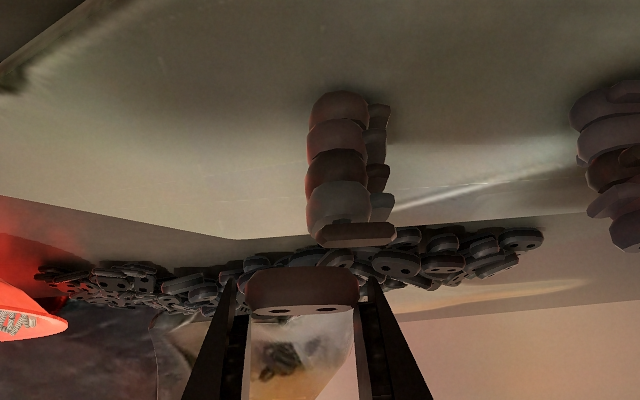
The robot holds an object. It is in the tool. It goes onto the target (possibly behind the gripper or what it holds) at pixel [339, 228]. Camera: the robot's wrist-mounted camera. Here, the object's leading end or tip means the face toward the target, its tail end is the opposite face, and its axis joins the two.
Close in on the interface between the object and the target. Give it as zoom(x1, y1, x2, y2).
zoom(170, 120, 430, 380)
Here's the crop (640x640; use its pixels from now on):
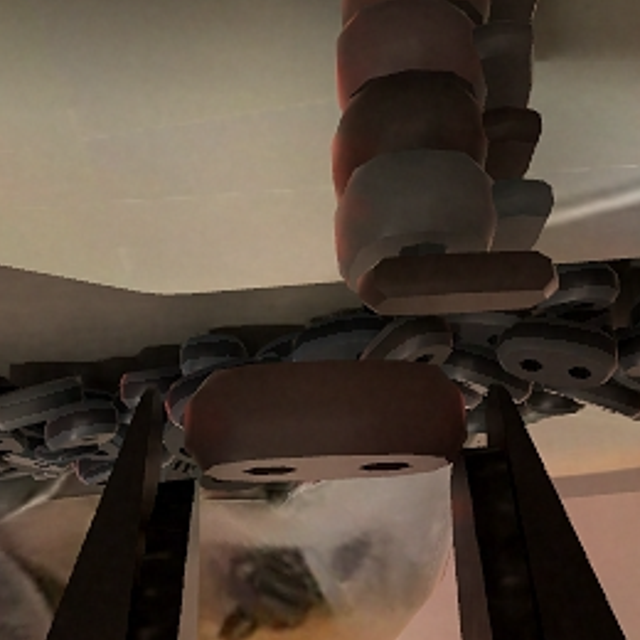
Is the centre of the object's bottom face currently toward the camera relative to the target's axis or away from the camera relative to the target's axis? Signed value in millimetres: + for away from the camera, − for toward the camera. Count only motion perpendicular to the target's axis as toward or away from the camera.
-6
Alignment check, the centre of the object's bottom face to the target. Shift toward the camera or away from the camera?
away
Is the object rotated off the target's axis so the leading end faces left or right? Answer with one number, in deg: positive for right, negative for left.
1
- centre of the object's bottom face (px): x=325, y=378
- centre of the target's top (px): x=416, y=268
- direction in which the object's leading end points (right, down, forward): [-0.05, -0.93, 0.36]
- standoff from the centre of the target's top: 11 mm
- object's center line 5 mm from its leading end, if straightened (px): x=328, y=440
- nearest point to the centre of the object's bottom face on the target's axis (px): x=427, y=386
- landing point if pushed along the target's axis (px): x=317, y=253
